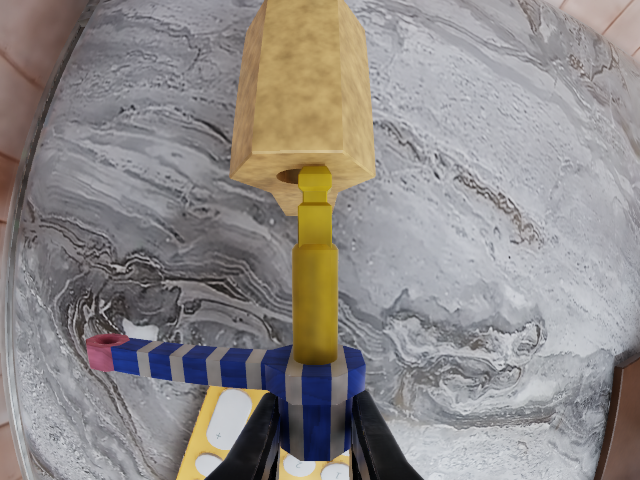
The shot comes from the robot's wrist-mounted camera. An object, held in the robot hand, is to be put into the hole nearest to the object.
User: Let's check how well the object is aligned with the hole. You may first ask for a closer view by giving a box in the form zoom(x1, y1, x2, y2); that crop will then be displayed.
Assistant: zoom(210, 130, 430, 350)
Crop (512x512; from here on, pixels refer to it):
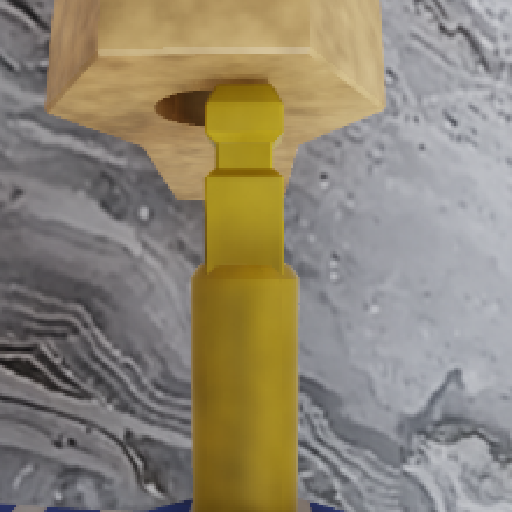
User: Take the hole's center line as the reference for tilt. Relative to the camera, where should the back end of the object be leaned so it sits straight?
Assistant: Toward the camera
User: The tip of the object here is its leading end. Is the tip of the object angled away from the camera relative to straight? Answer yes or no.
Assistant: no
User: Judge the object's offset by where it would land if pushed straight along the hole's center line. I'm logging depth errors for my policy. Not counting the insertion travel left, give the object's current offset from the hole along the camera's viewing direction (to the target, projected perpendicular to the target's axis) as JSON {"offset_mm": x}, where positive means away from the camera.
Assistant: {"offset_mm": -10.3}
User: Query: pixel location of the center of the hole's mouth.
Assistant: (212, 109)
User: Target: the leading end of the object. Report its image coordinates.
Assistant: (244, 88)
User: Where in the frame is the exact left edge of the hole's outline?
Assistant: (154, 109)
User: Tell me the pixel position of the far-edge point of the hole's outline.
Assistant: (213, 126)
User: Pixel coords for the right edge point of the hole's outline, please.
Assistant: (271, 110)
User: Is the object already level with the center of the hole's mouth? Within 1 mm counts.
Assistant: Yes
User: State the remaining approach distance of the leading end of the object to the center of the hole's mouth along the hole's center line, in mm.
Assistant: 0.9 mm
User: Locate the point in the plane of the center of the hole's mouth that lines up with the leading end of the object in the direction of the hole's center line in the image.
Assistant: (244, 81)
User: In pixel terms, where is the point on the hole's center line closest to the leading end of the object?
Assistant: (212, 116)
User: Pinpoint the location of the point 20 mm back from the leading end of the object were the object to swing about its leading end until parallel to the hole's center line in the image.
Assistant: (244, 265)
